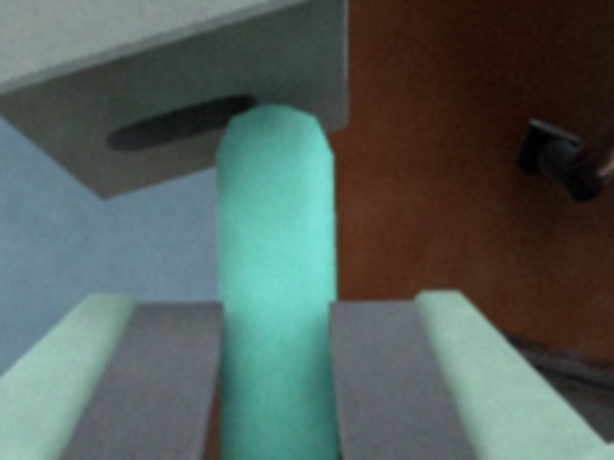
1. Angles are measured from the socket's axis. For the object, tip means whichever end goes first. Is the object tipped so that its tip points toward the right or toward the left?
Its tip points toward the right.
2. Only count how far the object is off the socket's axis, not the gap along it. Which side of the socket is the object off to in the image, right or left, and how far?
Right, 8.2 mm
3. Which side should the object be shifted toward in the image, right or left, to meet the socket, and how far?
Left, 8.2 mm
